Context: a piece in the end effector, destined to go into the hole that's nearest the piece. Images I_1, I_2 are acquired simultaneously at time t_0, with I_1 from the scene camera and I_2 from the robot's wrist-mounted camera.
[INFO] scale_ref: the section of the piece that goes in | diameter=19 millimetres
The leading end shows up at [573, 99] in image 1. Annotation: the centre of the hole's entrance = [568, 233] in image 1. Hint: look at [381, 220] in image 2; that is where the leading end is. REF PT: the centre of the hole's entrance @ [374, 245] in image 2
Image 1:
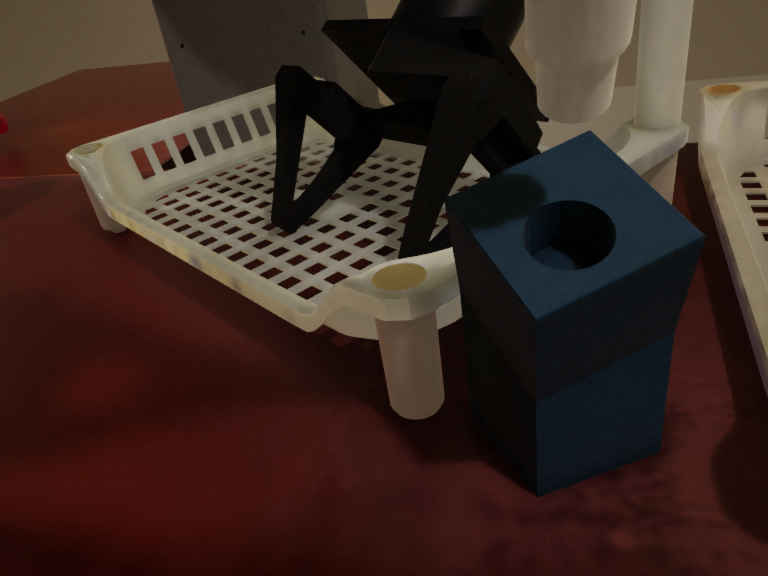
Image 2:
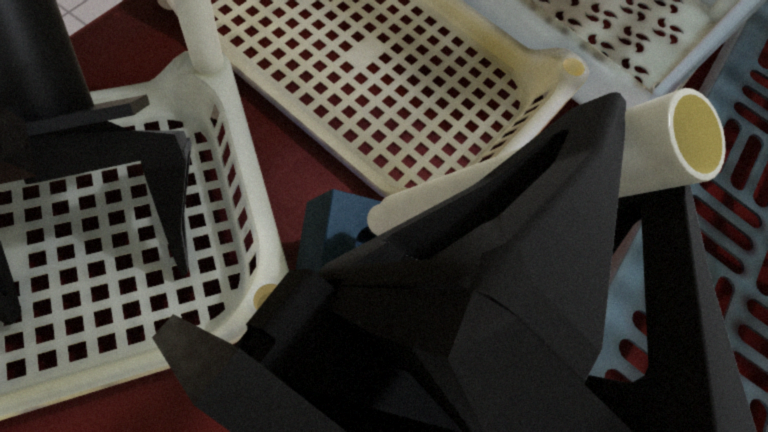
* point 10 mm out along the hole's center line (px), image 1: [569, 204]
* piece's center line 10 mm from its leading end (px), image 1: [576, 57]
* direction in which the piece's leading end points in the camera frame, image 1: [0.20, 0.56, 0.80]
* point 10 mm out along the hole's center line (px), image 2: [382, 244]
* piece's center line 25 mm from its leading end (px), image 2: [409, 212]
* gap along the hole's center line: 27.6 mm
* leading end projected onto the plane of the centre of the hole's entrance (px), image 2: [357, 227]
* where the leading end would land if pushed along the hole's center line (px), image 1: [568, 192]
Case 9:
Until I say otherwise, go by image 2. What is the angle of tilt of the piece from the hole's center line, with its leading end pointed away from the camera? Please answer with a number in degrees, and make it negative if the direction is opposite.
-1
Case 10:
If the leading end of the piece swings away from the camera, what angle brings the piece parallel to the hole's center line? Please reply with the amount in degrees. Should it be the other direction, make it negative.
1
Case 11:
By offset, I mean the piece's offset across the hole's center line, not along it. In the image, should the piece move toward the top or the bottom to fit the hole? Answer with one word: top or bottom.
bottom
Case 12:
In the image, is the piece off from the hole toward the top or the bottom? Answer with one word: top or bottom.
top
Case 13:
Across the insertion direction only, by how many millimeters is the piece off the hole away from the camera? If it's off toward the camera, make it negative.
-6.9 mm
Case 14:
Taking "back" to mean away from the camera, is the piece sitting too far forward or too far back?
too far forward
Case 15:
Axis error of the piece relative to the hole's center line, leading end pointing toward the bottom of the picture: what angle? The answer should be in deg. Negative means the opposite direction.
0
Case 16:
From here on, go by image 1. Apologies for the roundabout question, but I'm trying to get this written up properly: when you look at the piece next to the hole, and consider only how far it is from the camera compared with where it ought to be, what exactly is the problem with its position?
It's too far from the camera
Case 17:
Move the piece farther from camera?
No
